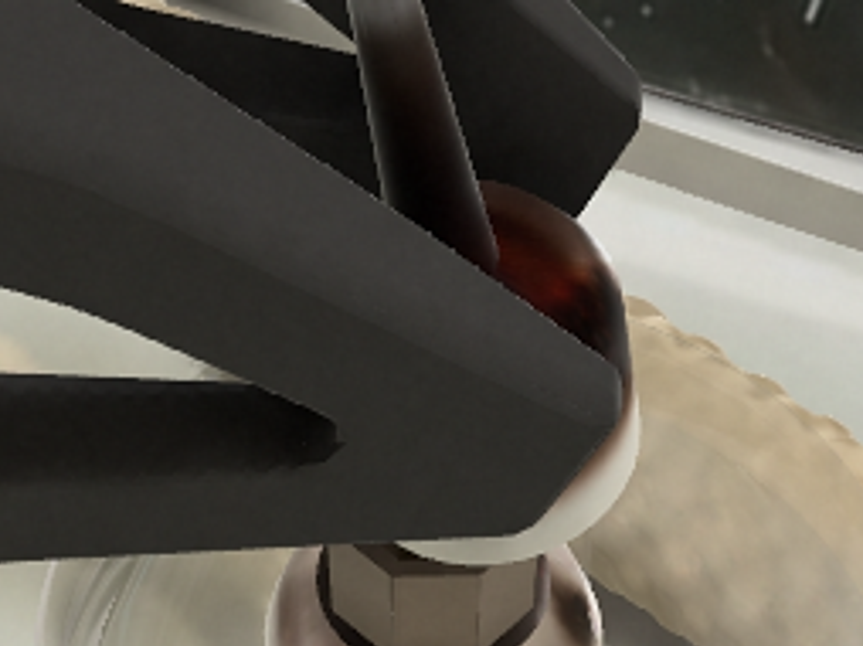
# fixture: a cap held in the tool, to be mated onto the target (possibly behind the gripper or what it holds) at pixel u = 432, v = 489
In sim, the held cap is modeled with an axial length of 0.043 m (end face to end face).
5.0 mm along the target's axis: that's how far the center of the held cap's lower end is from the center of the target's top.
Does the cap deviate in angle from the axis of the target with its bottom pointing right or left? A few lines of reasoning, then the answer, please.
Bottom at (492, 448)
30 mm back along its center line: (415, 128)
If it were straight, that would be at (511, 108)
The difference has a component of 95.8 px left
At about 18.02 px/mm, that's 95.8 / 18.02 = 5.3 mm
Its upper end leans asin(5.3 / 30) = 10° that way, so its bottom points right
Answer: Right

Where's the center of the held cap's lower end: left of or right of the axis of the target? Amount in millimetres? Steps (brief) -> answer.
Bottom at (492, 448), target at (432, 489)
Gap along the axis ≈ 5.0 mm
Pushed straight on, it lands at (490, 493)
Its miss has a component of 57.6 px right
Scale that way ≈ 14.33 px/mm
Offset = 57.6 / 14.33 = 4.0 mm
Answer: 4.0 mm right

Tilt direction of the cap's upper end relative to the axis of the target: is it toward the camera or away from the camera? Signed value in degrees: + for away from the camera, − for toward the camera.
-3

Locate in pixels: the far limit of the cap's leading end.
(495, 328)

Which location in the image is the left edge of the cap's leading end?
(345, 457)

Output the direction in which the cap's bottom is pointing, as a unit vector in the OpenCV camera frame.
[0.11, 0.44, 0.89]

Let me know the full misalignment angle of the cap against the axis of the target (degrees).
11
